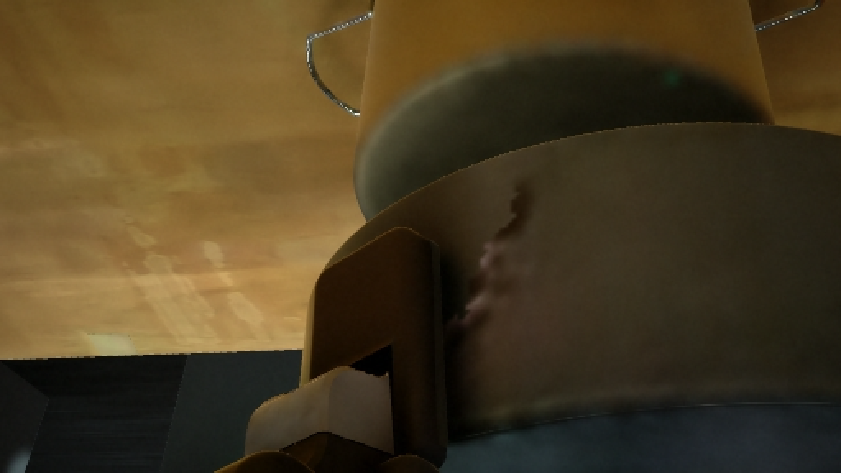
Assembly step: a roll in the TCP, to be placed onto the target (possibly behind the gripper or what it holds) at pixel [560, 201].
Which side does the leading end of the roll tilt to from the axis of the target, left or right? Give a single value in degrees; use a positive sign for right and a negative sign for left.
-3
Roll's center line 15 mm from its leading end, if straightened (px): (632, 399)
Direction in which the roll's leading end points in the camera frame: [0.01, -0.82, 0.57]
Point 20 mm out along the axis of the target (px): (563, 279)
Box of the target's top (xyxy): [358, 47, 778, 305]
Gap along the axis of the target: 21.6 mm
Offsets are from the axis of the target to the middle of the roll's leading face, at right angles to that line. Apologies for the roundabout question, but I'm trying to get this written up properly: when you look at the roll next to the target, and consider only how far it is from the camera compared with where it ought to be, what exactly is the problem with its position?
It's too far from the camera
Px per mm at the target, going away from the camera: 2.8
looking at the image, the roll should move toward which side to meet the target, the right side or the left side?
the left side
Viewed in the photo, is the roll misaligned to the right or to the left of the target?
Right
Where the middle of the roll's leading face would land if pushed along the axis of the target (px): (619, 255)
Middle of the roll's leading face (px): (626, 336)
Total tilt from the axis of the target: 3°
